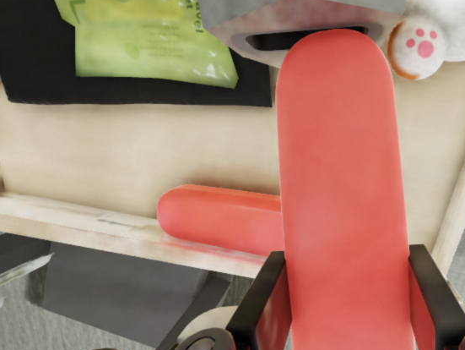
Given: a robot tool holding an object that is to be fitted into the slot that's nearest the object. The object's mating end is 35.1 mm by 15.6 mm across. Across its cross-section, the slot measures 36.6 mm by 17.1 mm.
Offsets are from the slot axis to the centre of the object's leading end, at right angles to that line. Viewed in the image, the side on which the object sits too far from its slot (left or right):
Right

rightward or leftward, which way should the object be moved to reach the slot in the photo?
leftward

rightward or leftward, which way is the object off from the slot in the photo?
rightward

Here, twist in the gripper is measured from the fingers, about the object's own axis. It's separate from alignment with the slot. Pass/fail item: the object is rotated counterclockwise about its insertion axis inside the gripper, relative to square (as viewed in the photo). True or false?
True

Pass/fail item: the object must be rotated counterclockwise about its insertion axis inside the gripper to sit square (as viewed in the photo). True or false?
False

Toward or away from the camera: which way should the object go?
Away from the camera

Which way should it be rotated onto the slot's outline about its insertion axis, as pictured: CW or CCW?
CW

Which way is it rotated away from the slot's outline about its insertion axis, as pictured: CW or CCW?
CCW

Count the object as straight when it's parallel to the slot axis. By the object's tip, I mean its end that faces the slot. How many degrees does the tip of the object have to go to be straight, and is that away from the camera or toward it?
7.1°, toward the camera
